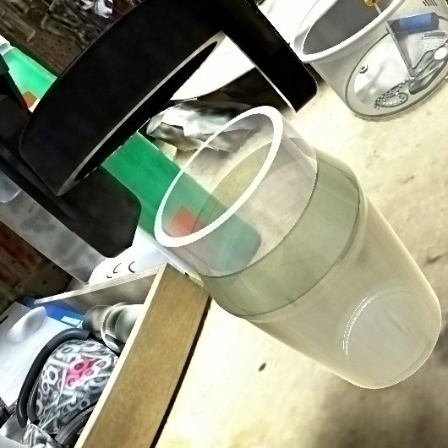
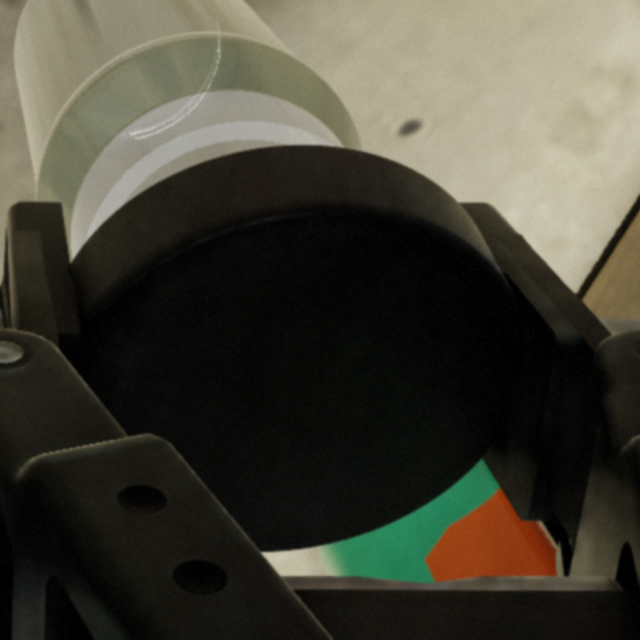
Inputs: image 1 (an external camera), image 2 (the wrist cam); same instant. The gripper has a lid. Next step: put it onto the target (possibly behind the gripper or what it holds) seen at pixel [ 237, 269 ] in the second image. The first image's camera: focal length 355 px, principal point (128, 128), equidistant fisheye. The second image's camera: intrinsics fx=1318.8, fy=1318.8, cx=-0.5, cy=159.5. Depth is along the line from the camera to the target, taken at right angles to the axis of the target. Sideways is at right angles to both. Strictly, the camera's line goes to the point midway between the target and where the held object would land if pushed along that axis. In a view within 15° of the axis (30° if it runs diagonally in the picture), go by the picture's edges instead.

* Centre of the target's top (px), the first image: (213, 172)
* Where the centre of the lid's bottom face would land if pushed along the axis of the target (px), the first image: (217, 175)
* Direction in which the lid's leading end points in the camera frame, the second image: [-0.03, -0.56, 0.83]
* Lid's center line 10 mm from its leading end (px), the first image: (113, 79)
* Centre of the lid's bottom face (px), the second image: (269, 328)
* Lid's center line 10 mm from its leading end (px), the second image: (288, 390)
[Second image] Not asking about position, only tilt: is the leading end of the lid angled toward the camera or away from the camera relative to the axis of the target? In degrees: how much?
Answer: Toward, 11°
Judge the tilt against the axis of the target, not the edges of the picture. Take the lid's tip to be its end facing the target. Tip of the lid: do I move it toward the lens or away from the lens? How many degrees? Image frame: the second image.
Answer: Away from the lens, 11°
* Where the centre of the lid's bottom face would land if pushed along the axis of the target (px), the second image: (230, 250)
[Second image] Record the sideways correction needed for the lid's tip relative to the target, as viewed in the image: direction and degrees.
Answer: Left, 6°
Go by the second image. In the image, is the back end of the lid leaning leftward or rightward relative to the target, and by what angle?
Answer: Leftward, 6°
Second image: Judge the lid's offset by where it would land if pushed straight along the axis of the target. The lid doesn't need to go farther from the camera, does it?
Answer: Yes, it does.
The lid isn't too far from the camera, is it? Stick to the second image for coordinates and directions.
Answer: No, it isn't.
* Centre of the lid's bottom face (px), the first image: (147, 112)
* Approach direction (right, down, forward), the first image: [0.75, 0.65, 0.13]
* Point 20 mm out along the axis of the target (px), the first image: (148, 115)
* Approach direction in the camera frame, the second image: [-0.05, -0.36, 0.93]
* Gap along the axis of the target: 20.9 mm
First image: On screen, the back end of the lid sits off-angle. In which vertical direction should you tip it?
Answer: Down
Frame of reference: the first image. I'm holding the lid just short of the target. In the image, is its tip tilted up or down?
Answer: Down
